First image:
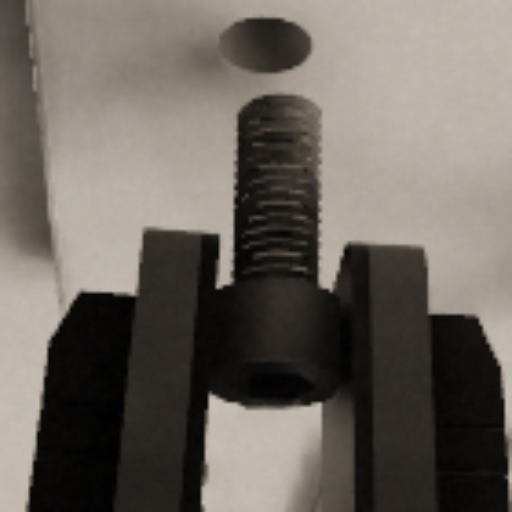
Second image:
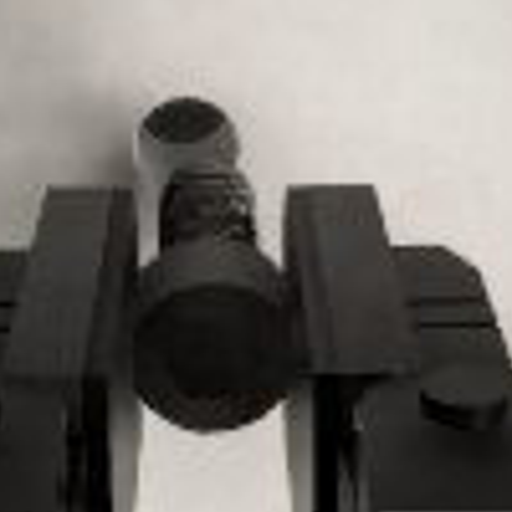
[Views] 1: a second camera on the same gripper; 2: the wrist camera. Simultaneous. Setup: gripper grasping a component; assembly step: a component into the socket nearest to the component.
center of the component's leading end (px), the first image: (279, 114)
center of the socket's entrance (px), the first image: (264, 46)
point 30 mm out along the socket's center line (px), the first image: (264, 326)
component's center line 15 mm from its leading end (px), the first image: (276, 253)
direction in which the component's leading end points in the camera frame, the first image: [0.00, -0.91, 0.41]
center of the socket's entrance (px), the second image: (185, 148)
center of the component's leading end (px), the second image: (207, 203)
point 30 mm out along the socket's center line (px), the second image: (195, 282)
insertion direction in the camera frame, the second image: [-0.06, -0.36, 0.93]
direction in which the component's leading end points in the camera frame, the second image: [-0.04, -0.41, 0.91]
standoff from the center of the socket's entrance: 6 mm
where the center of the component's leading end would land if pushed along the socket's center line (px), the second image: (205, 180)
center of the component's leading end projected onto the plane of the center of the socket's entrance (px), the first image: (279, 65)
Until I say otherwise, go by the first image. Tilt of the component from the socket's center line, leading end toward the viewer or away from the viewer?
toward
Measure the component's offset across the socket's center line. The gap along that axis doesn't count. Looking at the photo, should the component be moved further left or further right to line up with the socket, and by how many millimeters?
Further left, 1 mm
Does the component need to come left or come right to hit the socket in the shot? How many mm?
Left, 1 mm
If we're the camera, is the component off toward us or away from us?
away from us
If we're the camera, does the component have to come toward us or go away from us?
toward us
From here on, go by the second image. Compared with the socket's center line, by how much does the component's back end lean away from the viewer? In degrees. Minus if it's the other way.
3
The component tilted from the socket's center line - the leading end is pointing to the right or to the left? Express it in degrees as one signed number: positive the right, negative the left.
1
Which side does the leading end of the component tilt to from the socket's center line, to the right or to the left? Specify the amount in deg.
1° right
